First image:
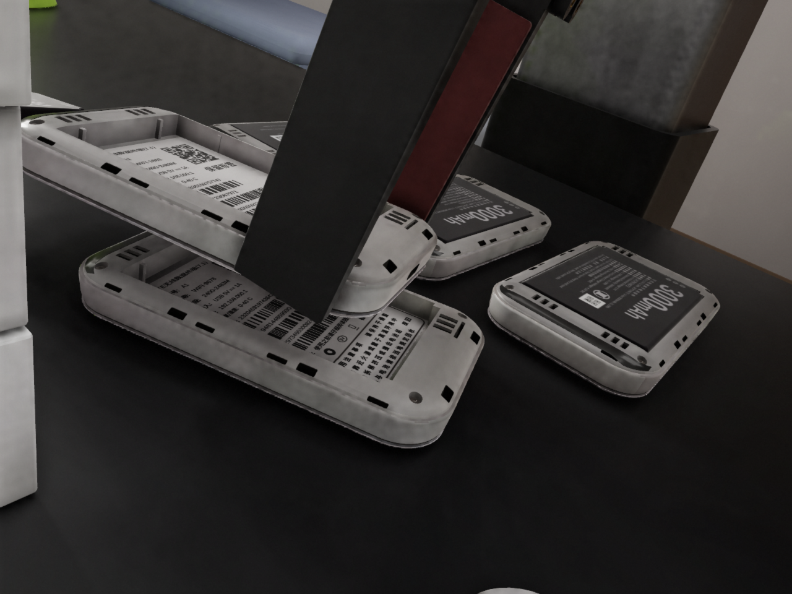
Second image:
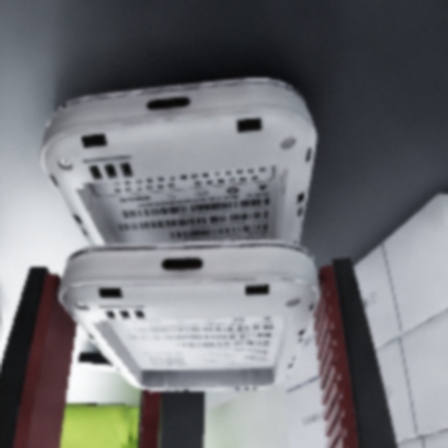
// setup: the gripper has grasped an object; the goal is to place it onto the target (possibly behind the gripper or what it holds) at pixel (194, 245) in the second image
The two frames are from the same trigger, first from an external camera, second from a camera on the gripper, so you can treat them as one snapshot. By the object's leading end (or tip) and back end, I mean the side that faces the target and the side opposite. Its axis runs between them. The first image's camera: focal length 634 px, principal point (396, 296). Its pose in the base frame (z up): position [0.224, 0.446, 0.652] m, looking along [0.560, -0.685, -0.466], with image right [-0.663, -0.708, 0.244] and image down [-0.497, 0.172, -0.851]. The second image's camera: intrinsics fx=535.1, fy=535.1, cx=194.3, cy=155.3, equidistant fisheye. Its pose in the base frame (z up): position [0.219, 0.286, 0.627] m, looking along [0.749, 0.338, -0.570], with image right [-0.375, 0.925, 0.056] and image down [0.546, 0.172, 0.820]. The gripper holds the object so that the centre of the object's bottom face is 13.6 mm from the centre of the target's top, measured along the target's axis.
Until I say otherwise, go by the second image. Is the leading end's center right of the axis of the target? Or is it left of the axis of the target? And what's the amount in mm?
right, 0.3 mm
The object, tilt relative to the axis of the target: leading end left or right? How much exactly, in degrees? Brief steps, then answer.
Leading end at (199, 315)
10 mm back along its center line: (199, 345)
If it were straight, that would be at (201, 346)
The difference has a component of 2.0 px left
At about 3.27 px/mm, that's 2.0 / 3.27 = 0.6 mm
Its back end leans asin(0.6 / 10) = 3° that way, so its leading end points right
So: right, 3°
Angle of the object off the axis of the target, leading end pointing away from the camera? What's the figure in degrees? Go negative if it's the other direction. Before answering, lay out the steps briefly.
If it were straight, the object would be seen about 72° from end-on
It's seen about 70° from end-on
Its back end leans 72 - 70 = 2° towards the camera, so its leading end points away from the camera
So: 2
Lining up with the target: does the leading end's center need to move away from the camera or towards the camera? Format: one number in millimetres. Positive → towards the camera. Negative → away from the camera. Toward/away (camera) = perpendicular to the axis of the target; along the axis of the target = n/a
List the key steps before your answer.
The second image: leading end at (199, 315), target at (194, 245)
The first image: leading end at (232, 219), target at (295, 291)
Let g be the gap along the axis, d the offset away from the second image's camera, and s the offset to the right in the second image
s ≈ 0.3 mm
In the second image it looks 22.3 mm out along the axis: 0.91 g + 0.43 d = 22.3
In the first image it looks -21.2 mm across the axis (right is positive): -0.9 d - 0.44 s = -21.2
Solving: g = 13.4 mm, d = 23.4 mm
So: 23.4
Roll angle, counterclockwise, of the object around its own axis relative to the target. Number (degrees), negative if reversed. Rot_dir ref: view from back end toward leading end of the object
-1
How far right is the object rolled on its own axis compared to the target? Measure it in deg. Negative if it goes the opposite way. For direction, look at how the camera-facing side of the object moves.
1
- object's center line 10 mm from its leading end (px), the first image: (239, 186)
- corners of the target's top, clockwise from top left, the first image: (70, 260), (199, 205), (485, 317), (435, 417)
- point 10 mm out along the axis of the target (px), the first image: (301, 260)
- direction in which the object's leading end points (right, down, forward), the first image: [-0.30, 0.86, 0.42]
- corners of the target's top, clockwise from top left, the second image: (37, 151), (310, 123), (283, 295), (131, 309)
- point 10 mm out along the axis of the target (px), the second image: (196, 277)
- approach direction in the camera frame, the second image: [-0.06, -0.82, 0.57]
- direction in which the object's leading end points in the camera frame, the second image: [0.00, -0.80, 0.60]
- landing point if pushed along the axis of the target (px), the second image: (197, 275)
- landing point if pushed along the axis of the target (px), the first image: (227, 261)
